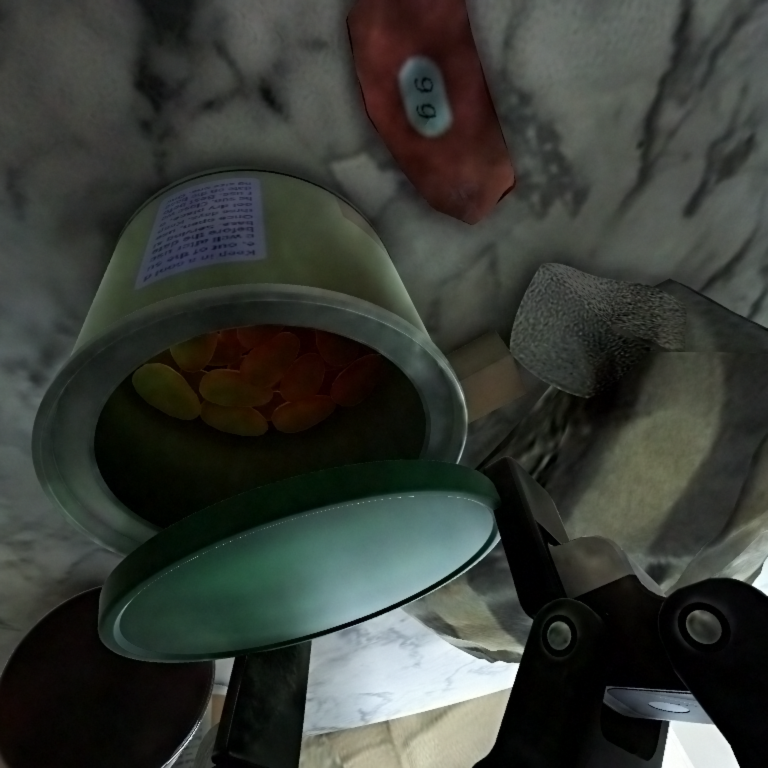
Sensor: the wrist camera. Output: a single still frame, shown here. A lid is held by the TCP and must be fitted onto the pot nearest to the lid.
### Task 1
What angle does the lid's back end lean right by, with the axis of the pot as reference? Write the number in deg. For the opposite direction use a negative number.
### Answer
4
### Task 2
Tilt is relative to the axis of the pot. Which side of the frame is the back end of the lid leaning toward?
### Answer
Right
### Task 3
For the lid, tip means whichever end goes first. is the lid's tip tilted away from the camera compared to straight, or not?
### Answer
no
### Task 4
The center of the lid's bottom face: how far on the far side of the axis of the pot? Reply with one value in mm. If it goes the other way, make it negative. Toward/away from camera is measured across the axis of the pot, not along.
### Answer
24.6
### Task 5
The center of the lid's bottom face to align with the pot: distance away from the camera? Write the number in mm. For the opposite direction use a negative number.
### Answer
-24.6
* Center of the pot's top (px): [276, 471]
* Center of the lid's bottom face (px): [320, 564]
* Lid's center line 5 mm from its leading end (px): [324, 585]
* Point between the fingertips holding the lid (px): [381, 526]
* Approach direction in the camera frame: [-0.23, -0.65, 0.73]
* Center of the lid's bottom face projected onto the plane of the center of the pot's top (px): [315, 529]
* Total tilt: 10 degrees
